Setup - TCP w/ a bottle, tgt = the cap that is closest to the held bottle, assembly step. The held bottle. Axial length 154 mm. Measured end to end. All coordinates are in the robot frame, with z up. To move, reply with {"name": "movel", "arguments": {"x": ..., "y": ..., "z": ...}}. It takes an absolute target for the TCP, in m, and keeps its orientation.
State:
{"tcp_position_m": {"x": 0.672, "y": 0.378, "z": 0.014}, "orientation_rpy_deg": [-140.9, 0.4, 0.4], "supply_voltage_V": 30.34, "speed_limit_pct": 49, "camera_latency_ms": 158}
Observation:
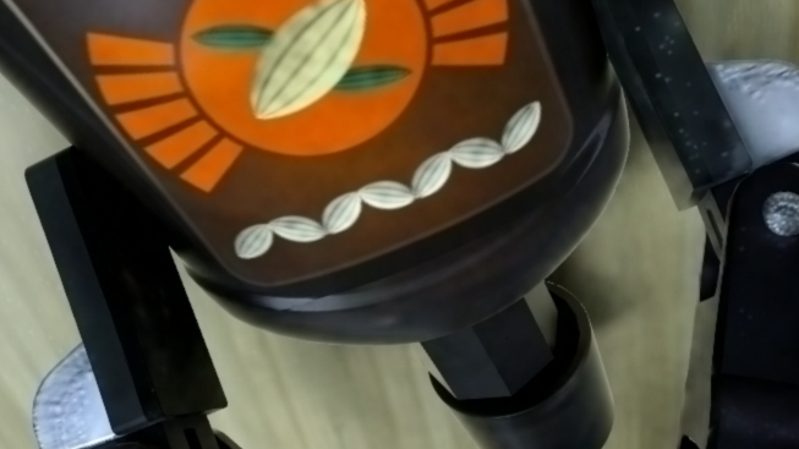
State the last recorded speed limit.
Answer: 49%
